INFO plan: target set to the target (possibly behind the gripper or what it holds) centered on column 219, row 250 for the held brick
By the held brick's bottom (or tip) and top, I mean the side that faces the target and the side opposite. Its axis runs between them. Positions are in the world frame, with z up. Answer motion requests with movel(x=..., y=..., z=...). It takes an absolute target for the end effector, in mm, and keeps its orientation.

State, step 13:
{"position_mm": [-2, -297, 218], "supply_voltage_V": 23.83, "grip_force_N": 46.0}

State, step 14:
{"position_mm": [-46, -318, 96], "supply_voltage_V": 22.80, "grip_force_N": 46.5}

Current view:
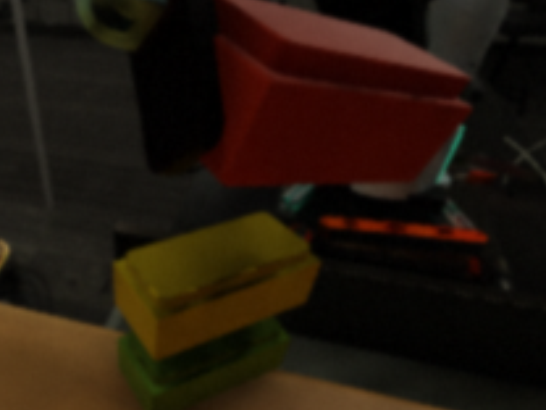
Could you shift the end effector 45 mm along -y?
movel(x=-46, y=-363, z=96)
